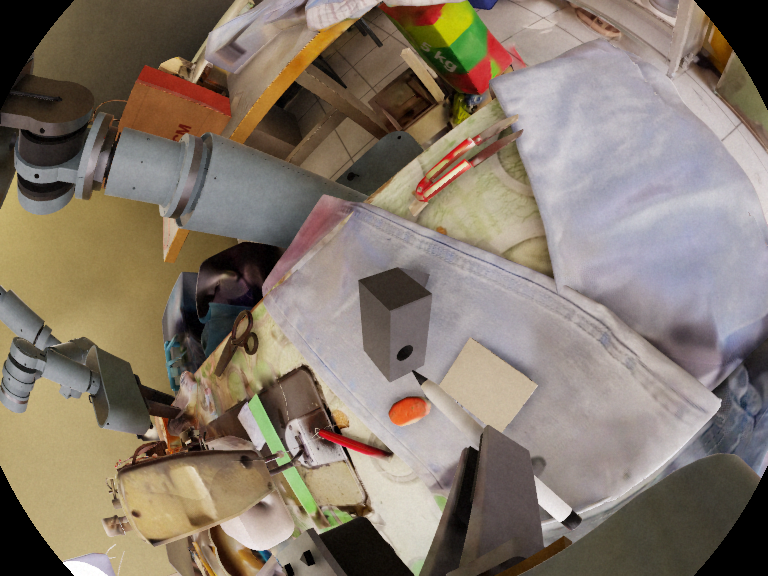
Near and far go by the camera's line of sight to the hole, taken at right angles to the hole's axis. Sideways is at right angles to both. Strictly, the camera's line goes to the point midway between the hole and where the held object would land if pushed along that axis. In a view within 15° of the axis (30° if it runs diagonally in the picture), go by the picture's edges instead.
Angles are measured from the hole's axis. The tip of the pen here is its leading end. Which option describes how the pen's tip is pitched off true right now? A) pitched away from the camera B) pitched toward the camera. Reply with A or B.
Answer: B
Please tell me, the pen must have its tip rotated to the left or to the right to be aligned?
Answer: To the right.
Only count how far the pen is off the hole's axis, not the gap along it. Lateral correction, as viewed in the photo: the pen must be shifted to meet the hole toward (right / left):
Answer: Right
